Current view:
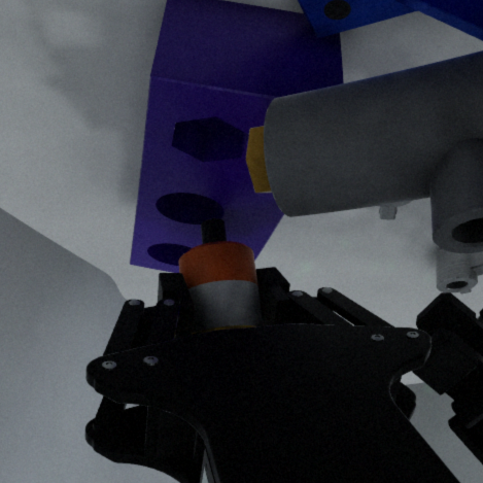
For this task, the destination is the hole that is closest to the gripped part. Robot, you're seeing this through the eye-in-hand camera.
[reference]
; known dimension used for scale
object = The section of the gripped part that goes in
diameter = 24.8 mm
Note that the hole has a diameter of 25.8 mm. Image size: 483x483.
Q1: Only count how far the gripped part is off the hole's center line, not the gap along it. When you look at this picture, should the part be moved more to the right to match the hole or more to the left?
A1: left

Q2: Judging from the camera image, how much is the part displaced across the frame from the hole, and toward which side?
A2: 9 mm toward the right

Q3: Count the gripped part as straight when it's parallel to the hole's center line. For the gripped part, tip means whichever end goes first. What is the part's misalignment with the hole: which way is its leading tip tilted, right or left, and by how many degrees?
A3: Left, 13 degrees

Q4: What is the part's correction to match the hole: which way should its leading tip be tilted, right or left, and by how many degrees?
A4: Right, 13 degrees
